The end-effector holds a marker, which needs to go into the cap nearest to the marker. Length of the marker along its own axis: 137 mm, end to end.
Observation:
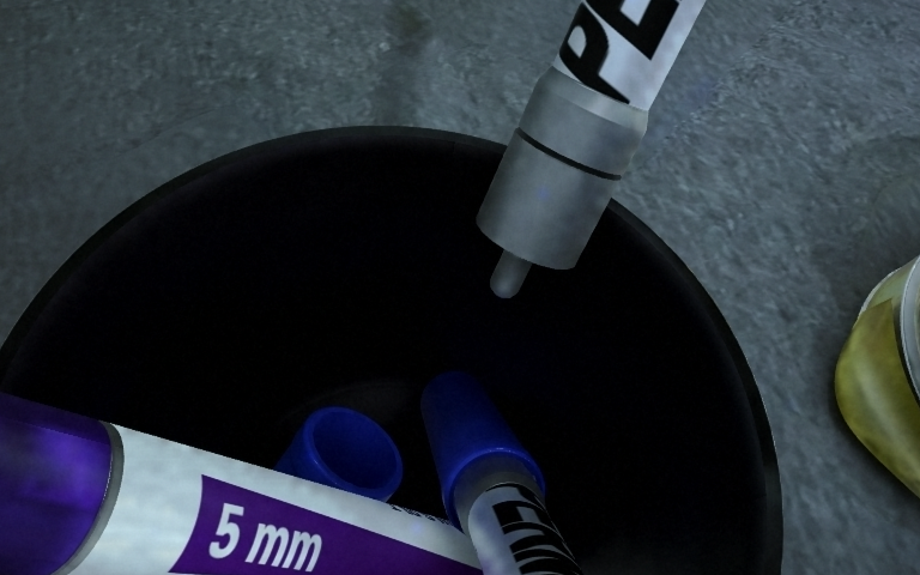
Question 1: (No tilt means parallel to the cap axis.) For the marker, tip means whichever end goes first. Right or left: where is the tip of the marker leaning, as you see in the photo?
right
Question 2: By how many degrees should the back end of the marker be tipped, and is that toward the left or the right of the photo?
13°, toward the right.
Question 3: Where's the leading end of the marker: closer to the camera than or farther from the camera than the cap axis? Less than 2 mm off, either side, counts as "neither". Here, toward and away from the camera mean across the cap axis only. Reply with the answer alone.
closer
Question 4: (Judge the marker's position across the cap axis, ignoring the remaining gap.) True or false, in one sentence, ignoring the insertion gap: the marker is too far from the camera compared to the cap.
False, it is not too far from the camera.
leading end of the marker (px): (499, 295)
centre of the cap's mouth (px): (355, 448)
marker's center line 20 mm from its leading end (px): (572, 144)
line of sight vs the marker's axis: 67°
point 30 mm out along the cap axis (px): (471, 305)
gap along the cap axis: 35.5 mm
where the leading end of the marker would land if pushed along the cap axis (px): (351, 474)
